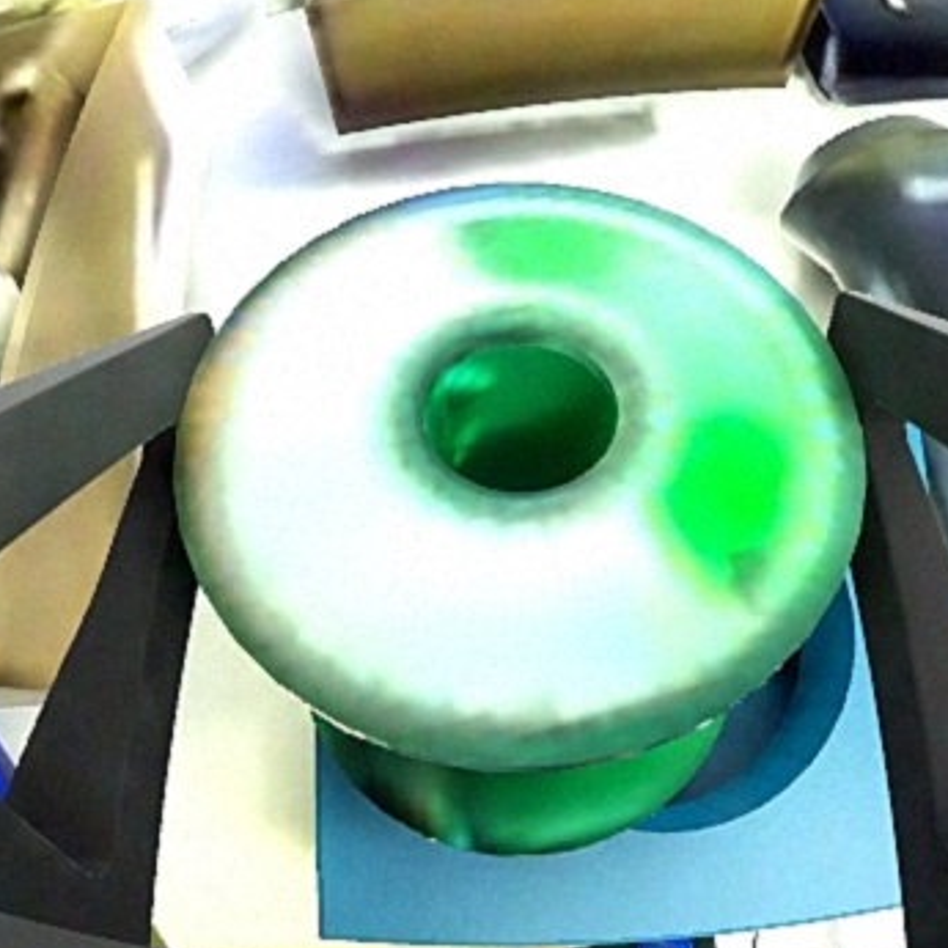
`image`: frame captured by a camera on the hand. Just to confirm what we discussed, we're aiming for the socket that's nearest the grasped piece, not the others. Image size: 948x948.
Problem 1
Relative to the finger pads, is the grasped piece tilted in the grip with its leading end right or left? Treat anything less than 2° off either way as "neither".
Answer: neither
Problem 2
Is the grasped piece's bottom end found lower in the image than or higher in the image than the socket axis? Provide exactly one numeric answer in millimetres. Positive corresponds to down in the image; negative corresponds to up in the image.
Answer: 0.9
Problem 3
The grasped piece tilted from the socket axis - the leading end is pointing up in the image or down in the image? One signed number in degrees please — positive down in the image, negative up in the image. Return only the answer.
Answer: 16
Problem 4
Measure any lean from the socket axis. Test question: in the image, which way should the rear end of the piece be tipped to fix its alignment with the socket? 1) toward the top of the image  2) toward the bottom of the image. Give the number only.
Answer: 2
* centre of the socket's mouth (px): [674, 637]
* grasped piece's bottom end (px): [518, 638]
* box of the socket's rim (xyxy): [474, 447, 855, 833]
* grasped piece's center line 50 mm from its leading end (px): [519, 506]
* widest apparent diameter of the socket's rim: 386 px
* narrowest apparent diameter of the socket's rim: 379 px
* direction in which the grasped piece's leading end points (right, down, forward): [-0.03, 0.54, 0.84]
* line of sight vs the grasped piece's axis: 20°
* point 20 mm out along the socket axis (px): [696, 629]
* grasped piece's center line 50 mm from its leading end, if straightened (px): [523, 613]
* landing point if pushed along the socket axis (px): [517, 642]
